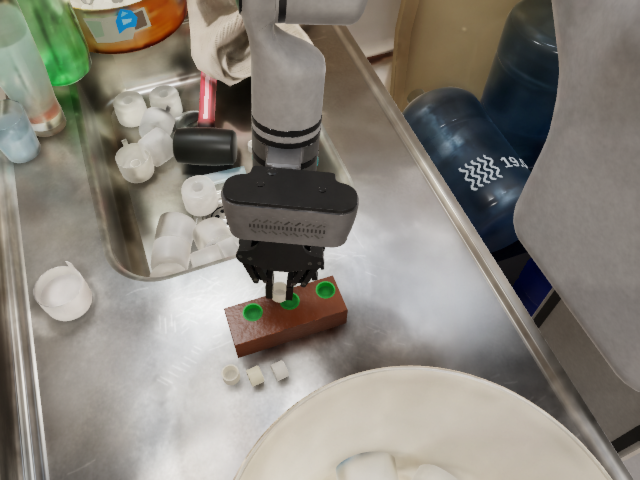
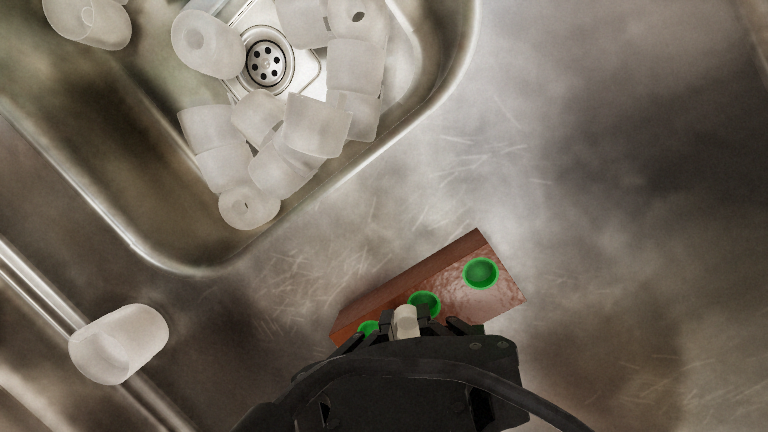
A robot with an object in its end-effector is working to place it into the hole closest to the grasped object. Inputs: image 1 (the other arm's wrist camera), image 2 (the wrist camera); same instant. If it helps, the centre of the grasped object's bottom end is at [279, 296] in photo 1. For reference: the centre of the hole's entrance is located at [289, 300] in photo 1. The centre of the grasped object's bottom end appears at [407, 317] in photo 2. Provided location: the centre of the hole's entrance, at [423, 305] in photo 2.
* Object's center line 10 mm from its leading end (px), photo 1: [279, 290]
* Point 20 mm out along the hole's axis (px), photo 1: [288, 292]
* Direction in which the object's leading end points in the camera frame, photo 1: [-0.07, 0.65, 0.75]
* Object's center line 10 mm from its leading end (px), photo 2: [407, 325]
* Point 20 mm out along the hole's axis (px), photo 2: [424, 324]
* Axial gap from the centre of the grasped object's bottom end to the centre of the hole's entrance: 10.4 mm
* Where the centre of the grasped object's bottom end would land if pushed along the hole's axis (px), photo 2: [407, 308]
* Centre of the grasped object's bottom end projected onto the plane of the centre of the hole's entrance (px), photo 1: [279, 300]
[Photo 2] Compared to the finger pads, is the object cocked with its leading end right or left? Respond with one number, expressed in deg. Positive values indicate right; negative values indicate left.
0
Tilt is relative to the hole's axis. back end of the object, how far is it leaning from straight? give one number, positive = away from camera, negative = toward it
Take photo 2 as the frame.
-7°
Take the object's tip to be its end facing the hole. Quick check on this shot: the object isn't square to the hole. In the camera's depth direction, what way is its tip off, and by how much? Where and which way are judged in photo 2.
Away from the camera, 7°
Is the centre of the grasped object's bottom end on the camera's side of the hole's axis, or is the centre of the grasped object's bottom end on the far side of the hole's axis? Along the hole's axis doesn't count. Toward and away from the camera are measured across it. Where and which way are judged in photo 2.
Far side
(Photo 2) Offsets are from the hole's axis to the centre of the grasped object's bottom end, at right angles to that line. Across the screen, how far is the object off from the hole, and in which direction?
10.7 mm to the left
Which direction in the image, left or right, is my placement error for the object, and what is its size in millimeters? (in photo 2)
Left, 10.7 mm
